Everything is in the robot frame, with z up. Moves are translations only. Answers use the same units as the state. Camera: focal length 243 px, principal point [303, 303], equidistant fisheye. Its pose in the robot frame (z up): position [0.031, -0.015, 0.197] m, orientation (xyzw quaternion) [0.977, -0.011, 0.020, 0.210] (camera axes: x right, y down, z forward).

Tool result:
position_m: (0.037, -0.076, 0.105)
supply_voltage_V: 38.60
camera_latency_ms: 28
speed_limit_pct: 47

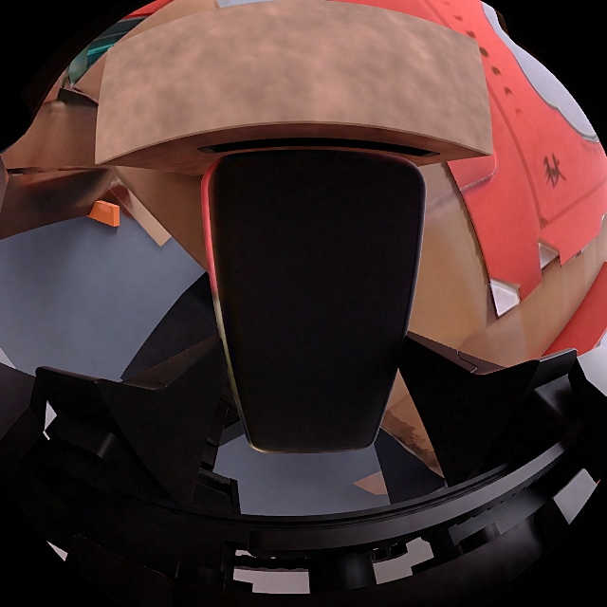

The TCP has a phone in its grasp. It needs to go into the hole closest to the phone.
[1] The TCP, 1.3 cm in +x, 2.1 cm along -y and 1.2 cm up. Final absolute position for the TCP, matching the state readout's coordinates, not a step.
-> (0.050, -0.097, 0.117)
